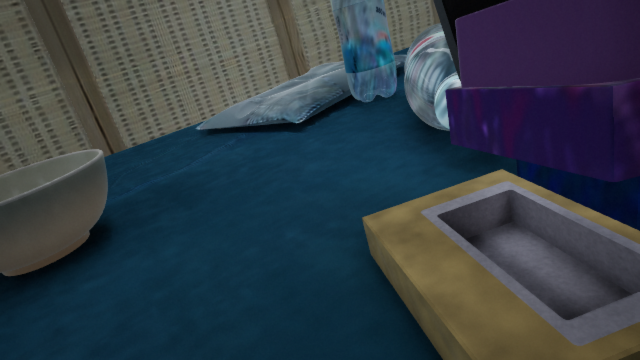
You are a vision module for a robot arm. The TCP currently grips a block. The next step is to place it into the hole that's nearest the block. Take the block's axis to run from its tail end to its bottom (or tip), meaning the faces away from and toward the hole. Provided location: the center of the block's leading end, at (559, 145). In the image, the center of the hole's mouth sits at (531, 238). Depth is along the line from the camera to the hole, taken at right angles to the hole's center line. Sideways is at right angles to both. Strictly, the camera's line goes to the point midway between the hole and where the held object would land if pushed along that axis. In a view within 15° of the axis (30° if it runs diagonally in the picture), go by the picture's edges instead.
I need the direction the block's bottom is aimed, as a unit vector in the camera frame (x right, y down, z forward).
[0.19, 0.95, 0.25]

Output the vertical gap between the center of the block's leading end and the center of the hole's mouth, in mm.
30.9 mm

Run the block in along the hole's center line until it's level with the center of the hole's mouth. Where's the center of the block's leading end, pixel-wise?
(562, 240)

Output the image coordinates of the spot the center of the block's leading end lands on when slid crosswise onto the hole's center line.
(525, 147)

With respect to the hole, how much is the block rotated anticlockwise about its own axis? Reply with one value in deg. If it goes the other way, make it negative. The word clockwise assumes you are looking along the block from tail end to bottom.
0

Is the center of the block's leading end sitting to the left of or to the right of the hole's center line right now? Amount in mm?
right, 8.4 mm

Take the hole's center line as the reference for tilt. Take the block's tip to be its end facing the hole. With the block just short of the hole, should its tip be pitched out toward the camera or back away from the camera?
Back away from the camera

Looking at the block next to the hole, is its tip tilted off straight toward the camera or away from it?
Its tip is tilted off toward the camera.

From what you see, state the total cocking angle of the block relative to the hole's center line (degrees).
8°
